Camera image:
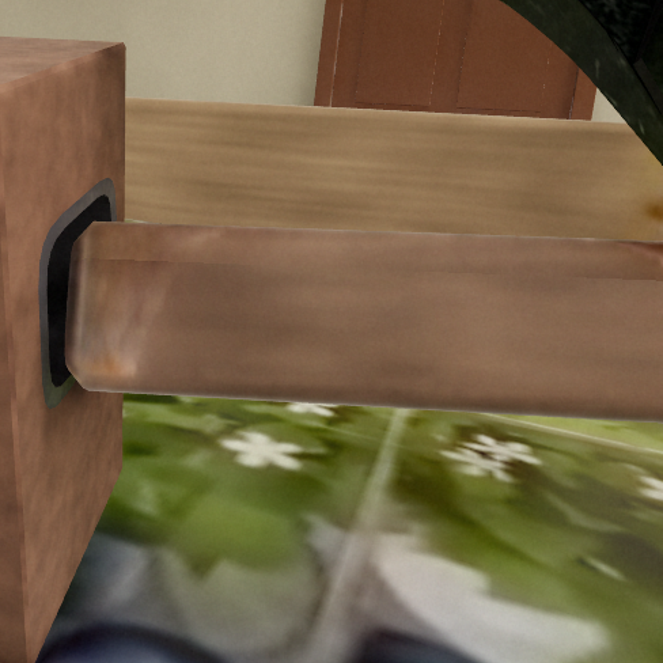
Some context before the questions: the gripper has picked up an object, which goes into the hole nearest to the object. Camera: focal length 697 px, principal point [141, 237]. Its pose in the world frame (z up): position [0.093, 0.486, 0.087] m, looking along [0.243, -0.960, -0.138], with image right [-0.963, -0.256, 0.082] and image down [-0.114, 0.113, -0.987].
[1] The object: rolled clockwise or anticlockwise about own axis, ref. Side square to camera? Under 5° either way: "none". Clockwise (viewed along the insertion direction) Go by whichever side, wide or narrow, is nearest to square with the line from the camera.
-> none

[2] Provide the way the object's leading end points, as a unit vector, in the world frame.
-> [0.99, 0.09, -0.08]

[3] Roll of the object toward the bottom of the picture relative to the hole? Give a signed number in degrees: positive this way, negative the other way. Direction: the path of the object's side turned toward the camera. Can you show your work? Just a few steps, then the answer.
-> Across its leading end, its midline runs from [82, 379] to [90, 237]
Matched to the hole, that would run from [91, 368] to [81, 241]
So it's rolled about 31° toward the top of the picture
Final answer: -31

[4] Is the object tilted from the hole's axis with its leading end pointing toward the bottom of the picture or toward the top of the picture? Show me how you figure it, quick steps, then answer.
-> Leading end at [86, 307]
50 mm back along its center line: [405, 319]
If it were straight, that would be at [407, 354]
The difference has a component of 34.6 px toward the top of the picture
At about 6.72 px/mm, that's 34.6 / 6.72 = 5.1 mm
Its tail end leans asin(5.1 / 50) = 6° that way, so its leading end points toward the bottom of the picture
Final answer: down

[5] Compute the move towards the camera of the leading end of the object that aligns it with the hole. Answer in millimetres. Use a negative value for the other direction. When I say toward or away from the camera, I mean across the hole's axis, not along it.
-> -2.3

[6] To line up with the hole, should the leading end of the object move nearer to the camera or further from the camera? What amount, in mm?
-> further, 2.3 mm

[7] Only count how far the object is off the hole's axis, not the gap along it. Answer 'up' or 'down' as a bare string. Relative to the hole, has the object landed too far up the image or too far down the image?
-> down

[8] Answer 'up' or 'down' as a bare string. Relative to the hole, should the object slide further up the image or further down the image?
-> up

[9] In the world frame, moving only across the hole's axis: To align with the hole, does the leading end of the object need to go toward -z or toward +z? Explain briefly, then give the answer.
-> Move toward the bottom of the picture ≈ -3.5 mm, along [0.00, 0.24, -0.97]
Move further from the camera ≈ 2.3 mm, along [0.00, -0.97, -0.24]
z: -3.5 × -0.97 + 2.3 × -0.24 = 2.8 mm
Final answer: +z

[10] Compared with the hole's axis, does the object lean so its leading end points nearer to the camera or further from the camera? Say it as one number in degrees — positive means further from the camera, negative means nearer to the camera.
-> -4

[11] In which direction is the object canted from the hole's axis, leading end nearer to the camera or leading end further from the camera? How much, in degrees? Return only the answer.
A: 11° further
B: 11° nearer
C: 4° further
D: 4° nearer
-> D

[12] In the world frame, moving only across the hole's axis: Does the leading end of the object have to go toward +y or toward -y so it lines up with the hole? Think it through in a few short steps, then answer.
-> Move toward the bottom of the picture ≈ -3.5 mm, along [0.00, 0.24, -0.97]
Move further from the camera ≈ 2.3 mm, along [0.00, -0.97, -0.24]
y: -3.5 × 0.24 + 2.3 × -0.97 = -3.1 mm
Final answer: -y

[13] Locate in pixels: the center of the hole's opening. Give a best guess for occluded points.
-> [83, 285]

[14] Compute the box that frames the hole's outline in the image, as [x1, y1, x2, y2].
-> [47, 195, 111, 387]

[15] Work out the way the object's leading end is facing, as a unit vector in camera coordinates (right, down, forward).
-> [-0.99, -0.02, 0.17]

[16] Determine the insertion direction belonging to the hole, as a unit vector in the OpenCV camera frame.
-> [-0.96, -0.11, 0.24]

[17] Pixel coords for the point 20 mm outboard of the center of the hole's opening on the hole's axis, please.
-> [200, 302]

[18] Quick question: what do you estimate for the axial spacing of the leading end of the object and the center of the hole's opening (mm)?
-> 1.8 mm

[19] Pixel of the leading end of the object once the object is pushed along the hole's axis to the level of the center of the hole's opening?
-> [76, 306]
